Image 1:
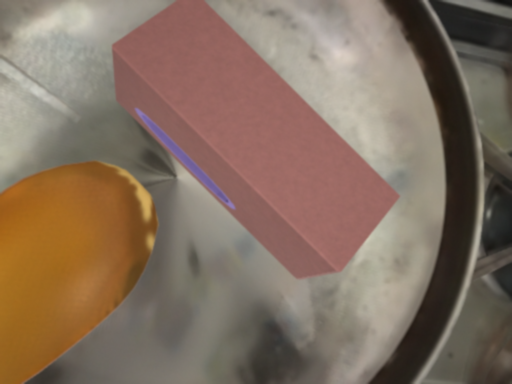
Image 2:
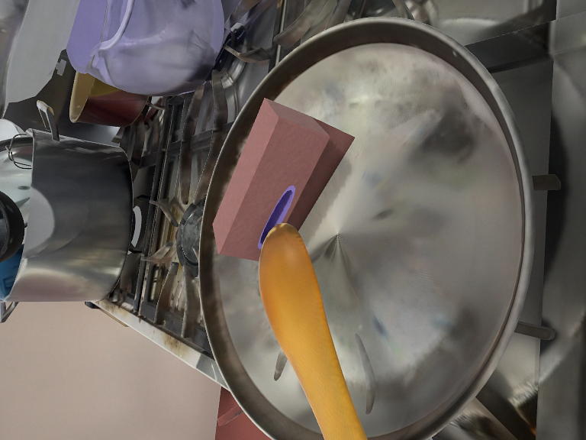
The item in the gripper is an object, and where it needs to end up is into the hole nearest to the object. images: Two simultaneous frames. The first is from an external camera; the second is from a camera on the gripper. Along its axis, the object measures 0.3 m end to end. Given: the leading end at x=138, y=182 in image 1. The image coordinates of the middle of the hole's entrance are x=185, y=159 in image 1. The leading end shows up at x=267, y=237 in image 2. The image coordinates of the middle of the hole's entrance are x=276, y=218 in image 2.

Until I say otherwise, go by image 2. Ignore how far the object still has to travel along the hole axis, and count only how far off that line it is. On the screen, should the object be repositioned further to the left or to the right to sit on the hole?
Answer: It should be repositioned further to the right.
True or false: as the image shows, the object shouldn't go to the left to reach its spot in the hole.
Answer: True
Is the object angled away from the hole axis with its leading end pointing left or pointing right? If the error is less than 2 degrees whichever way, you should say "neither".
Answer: neither
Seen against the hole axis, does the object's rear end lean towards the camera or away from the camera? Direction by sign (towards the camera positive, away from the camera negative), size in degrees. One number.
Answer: -1
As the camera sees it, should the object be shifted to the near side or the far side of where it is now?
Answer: the far side
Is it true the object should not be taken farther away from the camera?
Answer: No
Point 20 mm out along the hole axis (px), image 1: x=141, y=198
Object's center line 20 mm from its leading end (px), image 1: x=85, y=227
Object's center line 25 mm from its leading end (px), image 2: x=278, y=266
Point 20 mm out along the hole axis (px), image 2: x=284, y=237
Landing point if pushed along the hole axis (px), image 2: x=260, y=218
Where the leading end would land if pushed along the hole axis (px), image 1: x=182, y=144
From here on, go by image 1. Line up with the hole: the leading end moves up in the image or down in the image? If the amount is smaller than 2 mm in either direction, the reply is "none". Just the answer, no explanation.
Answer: Down
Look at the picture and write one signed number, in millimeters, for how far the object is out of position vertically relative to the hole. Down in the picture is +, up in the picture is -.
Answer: -4 mm
